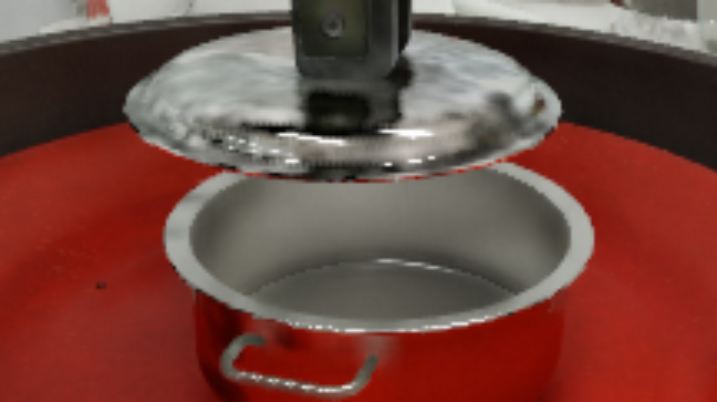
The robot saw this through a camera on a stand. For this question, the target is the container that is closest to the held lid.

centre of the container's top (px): (385, 218)
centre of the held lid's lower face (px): (351, 99)
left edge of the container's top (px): (165, 219)
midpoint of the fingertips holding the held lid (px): (357, 59)
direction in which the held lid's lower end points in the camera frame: [-0.06, 0.92, 0.38]
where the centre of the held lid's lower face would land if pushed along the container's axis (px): (351, 212)
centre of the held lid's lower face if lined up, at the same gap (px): (386, 105)
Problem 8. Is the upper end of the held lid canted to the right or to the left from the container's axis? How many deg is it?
0°
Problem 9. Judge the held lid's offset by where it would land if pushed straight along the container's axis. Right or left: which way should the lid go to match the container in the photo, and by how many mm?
Right, 8.1 mm
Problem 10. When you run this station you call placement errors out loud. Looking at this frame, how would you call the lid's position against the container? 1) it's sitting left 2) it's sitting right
1
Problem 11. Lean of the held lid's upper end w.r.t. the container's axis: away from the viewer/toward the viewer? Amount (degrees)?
0°
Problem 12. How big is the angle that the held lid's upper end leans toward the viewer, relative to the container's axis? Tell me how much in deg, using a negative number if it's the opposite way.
0
